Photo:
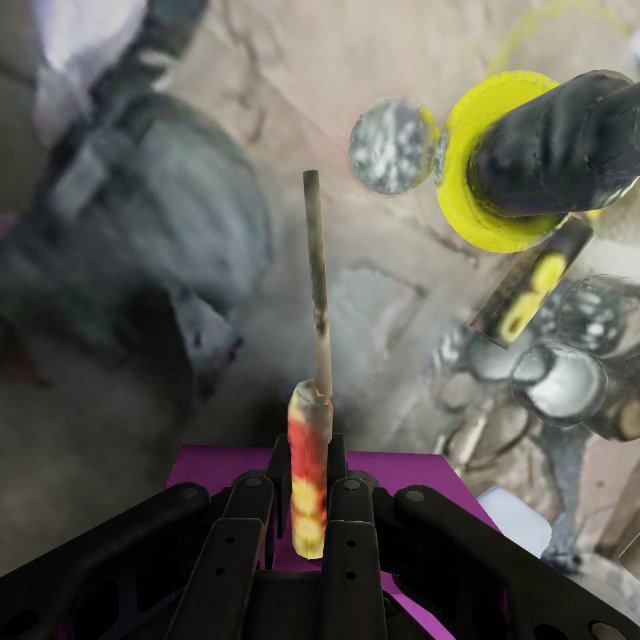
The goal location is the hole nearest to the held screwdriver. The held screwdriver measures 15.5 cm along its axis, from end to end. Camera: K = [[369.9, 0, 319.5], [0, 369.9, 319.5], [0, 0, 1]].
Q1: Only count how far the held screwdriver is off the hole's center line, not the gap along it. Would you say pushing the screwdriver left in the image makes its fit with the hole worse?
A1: Yes

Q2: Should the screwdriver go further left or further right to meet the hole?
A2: right

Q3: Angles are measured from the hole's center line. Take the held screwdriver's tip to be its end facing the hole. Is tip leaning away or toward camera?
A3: away

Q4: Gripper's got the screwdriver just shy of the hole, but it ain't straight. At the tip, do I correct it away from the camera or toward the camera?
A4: Toward

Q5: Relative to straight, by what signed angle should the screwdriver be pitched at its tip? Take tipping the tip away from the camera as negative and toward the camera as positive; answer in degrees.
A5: +3°

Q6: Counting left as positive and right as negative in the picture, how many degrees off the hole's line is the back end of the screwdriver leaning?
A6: 8°

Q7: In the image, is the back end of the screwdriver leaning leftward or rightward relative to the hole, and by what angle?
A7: Leftward, 8°
